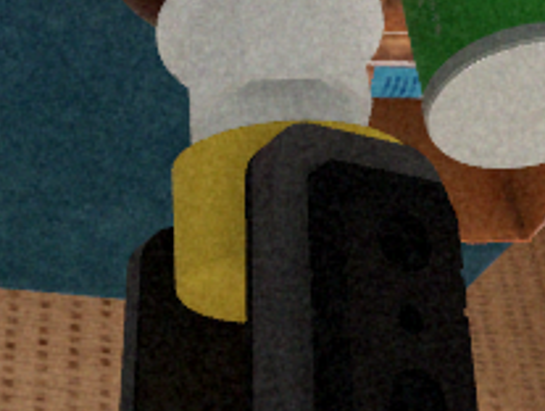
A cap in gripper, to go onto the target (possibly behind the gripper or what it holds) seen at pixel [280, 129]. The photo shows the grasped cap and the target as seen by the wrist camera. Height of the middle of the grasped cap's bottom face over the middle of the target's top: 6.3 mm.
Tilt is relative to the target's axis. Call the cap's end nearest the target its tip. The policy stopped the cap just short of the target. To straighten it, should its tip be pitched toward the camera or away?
Its tip should be pitched away from the camera.

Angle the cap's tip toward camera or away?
away

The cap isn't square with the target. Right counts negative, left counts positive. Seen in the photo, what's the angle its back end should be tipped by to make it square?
-3°

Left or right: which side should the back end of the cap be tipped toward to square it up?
Right

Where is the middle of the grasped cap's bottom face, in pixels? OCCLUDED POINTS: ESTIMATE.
[290, 167]

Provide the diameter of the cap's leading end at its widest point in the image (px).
238 px

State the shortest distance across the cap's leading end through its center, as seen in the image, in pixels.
86 px

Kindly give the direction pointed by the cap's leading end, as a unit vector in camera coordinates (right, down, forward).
[-0.03, -0.91, 0.42]

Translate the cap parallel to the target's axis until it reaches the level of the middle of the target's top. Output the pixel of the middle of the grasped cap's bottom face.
[285, 128]
